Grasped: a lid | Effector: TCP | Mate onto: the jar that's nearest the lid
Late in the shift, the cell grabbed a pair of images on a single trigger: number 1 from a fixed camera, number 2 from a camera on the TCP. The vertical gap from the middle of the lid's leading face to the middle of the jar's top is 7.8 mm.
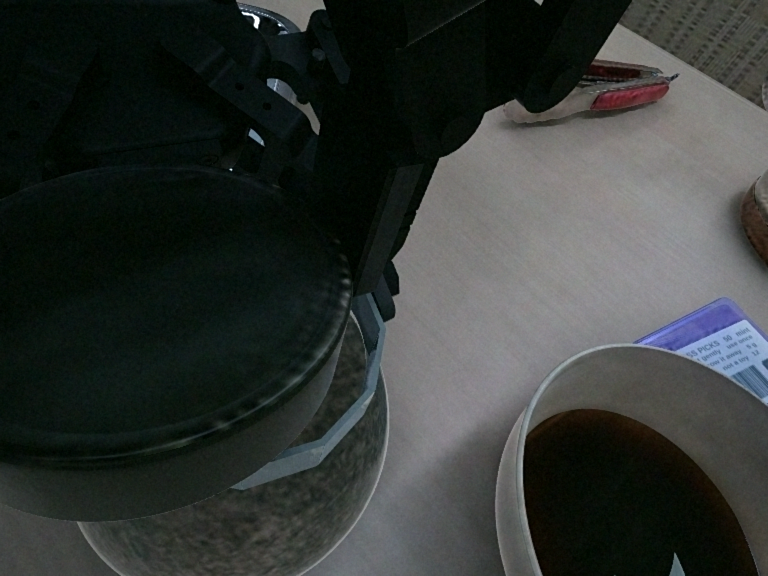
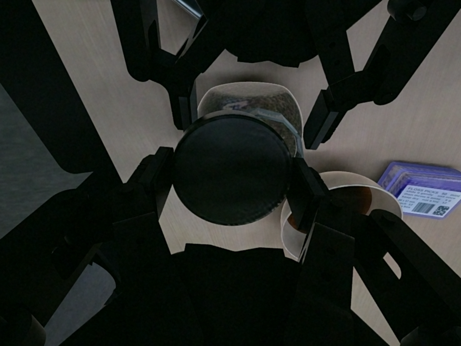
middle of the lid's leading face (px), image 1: (161, 335)
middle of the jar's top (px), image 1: (250, 325)
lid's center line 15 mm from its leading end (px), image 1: (146, 278)
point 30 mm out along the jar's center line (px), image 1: (250, 233)
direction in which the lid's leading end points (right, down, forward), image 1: [-0.16, 0.70, 0.70]
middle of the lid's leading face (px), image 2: (229, 165)
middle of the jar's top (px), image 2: (256, 161)
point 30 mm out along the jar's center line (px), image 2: (261, 189)
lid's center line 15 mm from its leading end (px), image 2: (229, 176)
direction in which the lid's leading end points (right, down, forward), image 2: [-0.01, -0.42, 0.91]
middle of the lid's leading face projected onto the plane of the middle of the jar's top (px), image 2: (229, 159)
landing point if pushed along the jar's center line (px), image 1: (167, 354)
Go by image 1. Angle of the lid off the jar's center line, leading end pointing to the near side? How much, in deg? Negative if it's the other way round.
+9.1
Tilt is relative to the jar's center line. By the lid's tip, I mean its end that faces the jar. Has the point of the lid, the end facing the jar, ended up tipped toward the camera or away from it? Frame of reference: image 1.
Toward the camera
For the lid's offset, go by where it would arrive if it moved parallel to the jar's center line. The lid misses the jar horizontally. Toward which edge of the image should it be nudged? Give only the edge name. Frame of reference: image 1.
right
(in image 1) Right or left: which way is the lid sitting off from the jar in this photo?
left
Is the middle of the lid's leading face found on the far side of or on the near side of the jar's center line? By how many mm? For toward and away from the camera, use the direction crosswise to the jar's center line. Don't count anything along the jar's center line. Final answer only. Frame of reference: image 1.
near side, 3.9 mm
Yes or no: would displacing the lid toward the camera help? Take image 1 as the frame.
No
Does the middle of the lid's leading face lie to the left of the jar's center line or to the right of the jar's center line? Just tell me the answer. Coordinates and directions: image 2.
left
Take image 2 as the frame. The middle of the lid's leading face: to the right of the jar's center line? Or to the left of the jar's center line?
left
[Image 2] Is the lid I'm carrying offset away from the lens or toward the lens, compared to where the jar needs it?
It's offset toward the lens.
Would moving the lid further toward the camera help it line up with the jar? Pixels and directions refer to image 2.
No
